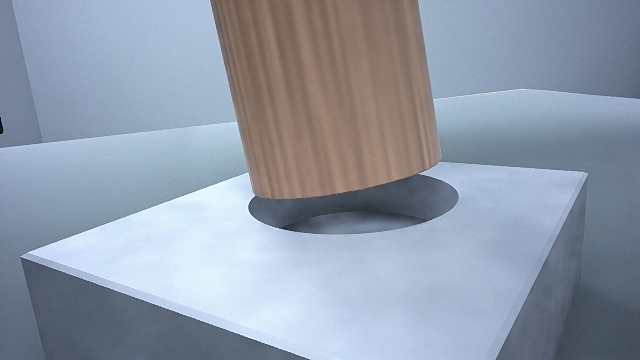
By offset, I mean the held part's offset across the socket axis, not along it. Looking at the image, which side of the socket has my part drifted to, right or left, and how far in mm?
Left, 1.0 mm
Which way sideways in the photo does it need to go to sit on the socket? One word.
right
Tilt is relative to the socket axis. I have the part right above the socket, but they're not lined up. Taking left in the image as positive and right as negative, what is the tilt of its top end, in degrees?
7°
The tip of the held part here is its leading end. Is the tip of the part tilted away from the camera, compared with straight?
No
